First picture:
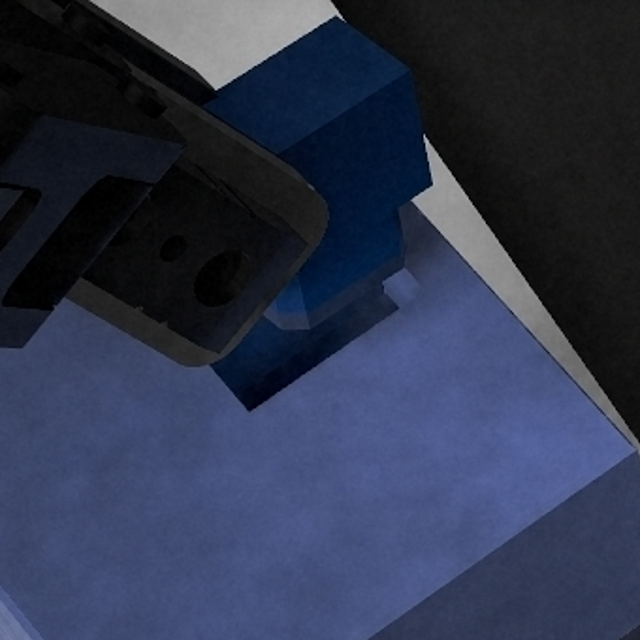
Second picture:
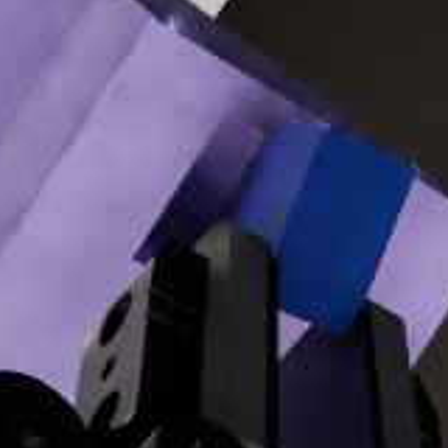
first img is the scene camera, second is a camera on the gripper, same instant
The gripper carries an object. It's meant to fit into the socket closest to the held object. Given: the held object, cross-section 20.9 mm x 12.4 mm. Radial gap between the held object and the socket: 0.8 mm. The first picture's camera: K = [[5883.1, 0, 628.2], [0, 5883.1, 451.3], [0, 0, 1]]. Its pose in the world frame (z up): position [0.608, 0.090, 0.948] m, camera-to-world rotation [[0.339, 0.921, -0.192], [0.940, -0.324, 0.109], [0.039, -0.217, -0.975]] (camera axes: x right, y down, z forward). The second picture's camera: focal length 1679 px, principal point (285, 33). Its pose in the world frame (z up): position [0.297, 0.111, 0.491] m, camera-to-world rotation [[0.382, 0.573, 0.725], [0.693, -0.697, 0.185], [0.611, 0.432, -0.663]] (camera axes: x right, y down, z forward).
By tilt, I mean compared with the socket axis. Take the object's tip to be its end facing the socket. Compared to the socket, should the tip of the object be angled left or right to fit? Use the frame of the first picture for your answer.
Right.

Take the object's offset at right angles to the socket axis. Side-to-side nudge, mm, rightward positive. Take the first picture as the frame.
-4.2 mm

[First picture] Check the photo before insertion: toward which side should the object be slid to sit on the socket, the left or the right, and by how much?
The left, 4.2 mm

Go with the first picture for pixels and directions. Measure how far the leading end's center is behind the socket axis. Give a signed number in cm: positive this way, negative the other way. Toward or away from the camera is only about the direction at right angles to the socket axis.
-0.17

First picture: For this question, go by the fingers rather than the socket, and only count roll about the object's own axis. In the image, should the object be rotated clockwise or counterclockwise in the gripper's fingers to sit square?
clockwise

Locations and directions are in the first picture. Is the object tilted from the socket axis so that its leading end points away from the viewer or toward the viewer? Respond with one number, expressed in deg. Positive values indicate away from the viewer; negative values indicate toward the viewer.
-10

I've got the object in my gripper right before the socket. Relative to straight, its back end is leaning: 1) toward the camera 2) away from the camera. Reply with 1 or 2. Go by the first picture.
2

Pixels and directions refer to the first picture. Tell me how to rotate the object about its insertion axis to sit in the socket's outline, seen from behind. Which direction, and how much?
Clockwise, 7 degrees

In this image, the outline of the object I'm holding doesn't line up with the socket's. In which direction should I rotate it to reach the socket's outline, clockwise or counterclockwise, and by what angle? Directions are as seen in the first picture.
Clockwise, 7°.
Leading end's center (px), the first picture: (332, 280)
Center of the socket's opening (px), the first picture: (301, 310)
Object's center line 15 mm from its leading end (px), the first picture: (309, 173)
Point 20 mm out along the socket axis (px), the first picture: (255, 199)
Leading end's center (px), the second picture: (266, 207)
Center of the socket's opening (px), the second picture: (222, 209)
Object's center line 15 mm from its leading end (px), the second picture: (305, 221)
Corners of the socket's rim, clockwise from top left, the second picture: (226, 110), (310, 160), (218, 305), (132, 259)
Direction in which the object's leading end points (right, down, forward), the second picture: [-0.32, -0.01, 0.95]
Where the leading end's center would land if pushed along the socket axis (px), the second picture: (254, 195)
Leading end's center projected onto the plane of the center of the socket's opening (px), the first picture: (343, 306)

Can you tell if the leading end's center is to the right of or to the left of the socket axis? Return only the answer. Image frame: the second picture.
Right
